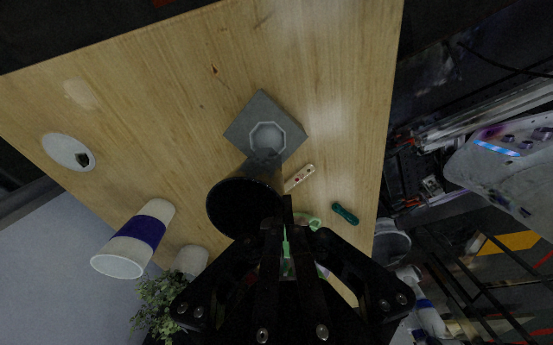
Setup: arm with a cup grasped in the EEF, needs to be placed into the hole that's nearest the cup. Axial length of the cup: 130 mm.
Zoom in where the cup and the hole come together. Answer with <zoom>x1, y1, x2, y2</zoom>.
<zoom>180, 110, 330, 260</zoom>
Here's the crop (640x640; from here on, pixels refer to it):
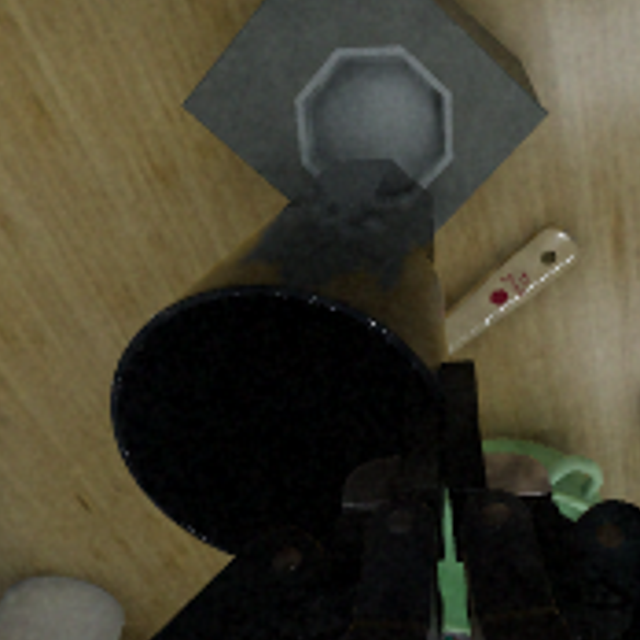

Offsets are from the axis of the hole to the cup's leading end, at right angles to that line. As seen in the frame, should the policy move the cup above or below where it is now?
Above

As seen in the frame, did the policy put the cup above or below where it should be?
Below

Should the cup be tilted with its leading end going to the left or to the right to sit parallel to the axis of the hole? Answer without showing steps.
left

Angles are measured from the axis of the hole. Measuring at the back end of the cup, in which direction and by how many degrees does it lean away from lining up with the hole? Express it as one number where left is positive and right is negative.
+4°

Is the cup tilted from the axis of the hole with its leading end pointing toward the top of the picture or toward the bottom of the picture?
up

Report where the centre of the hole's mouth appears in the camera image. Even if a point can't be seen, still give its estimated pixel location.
[374, 128]

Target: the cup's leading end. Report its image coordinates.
[369, 221]

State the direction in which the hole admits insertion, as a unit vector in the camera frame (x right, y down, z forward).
[0.04, -0.29, 0.96]

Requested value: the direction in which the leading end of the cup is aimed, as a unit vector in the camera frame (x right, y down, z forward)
[0.11, -0.43, 0.90]

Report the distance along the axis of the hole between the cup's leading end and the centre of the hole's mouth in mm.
Unclear when looking along the axis: roughly 0 to 29 mm. A look from the side would help.

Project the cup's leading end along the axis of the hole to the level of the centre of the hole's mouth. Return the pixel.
[371, 216]

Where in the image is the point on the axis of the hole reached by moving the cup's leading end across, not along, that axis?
[372, 131]

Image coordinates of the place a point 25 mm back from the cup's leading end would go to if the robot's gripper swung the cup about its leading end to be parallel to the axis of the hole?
[362, 238]
